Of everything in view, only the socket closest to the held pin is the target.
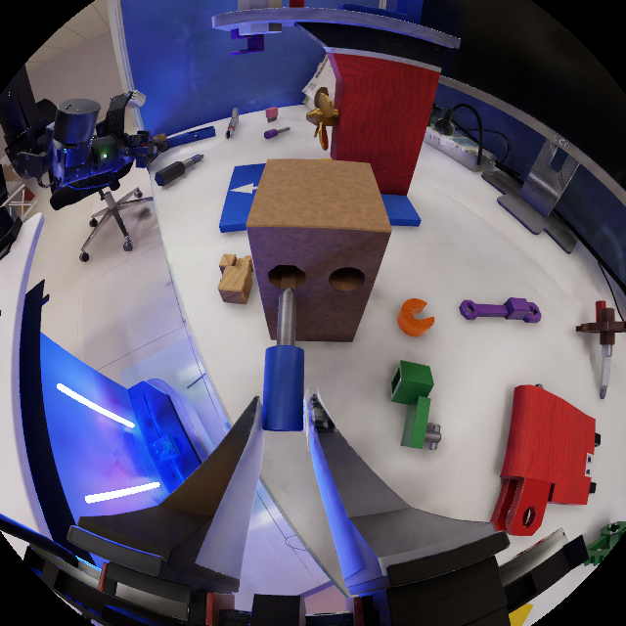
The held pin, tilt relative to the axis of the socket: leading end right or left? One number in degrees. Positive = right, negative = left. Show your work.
Leading end at (288, 289)
50 mm back along its center line: (283, 399)
If it were straight, that would be at (281, 396)
The difference has a component of 3.1 px right
At about 2.57 px/mm, that's 3.1 / 2.57 = 1.2 mm
Its rear end leans asin(1.2 / 50) = 1° that way, so its leading end points left
Answer: -1
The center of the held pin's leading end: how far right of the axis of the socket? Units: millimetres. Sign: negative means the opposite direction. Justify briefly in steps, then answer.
Leading end at (288, 289), socket at (286, 277)
Gap along the axis ≈ 2.7 mm
Pushed straight in, it lands at (288, 284)
Its miss has a component of 2.5 px right
Scale that way ≈ 2.15 px/mm
Offset = 2.5 / 2.15 = 1.2 mm
Answer: 1.2
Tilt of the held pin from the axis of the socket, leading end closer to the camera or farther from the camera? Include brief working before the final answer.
Leading end at (288, 289)
50 mm back along its center line: (283, 399)
If it were straight, that would be at (281, 396)
The difference has a component of 3.5 px farther from the camera
At about 0.57 px/mm, that's 3.5 / 0.57 = 6.1 mm
Its rear end leans asin(6.1 / 50) = 7° that way, so its leading end points closer to the camera
Answer: closer
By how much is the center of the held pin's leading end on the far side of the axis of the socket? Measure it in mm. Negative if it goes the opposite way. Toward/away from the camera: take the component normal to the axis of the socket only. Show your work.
Leading end at (288, 289), socket at (286, 277)
Gap along the axis ≈ 2.7 mm
Pushed straight in, it lands at (288, 284)
Its miss has a component of 6.9 px farther from the camera
Scale that way ≈ 1.34 px/mm
Offset = 6.9 / 1.34 = 5.1 mm
Answer: 5.1
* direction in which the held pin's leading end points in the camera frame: [0.00, -0.91, 0.42]
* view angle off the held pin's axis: 60 degrees
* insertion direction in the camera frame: [0.01, -0.85, 0.53]
